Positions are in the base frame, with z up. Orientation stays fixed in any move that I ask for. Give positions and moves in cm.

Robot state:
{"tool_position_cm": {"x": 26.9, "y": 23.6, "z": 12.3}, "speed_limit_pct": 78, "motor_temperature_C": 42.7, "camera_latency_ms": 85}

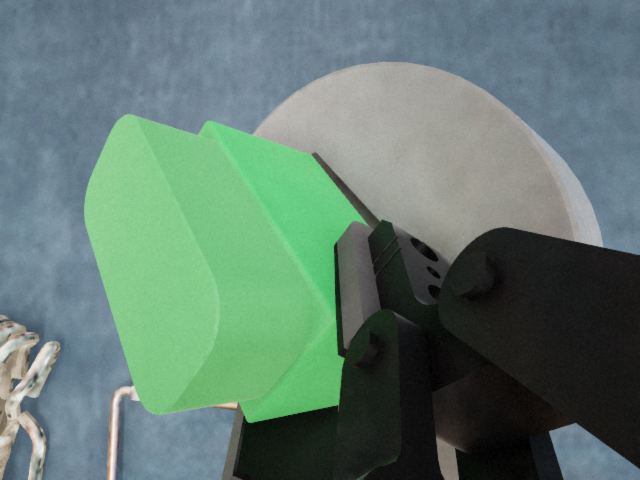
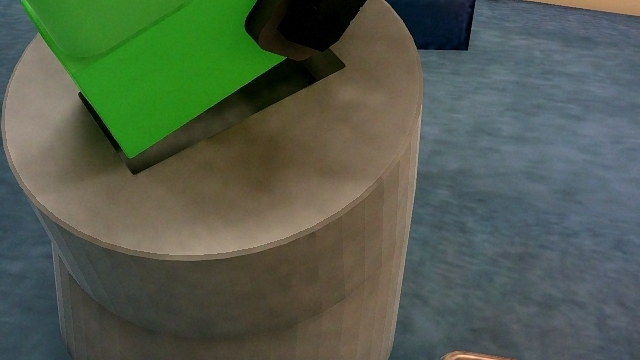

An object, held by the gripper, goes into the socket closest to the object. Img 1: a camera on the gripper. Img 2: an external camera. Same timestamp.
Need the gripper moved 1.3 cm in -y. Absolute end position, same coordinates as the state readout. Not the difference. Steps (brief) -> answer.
Now at {"x": 26.9, "y": 23.6, "z": 12.3}
Move by {"x": 0.0, "y": -1.3, "z": 0.0}
x: 26.9 + 0.0 = 26.9
y: 23.6 - 1.3 = 22.3
z: 12.3 + 0.0 = 12.3
=> {"x": 26.9, "y": 22.3, "z": 12.3}
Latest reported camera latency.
85 ms
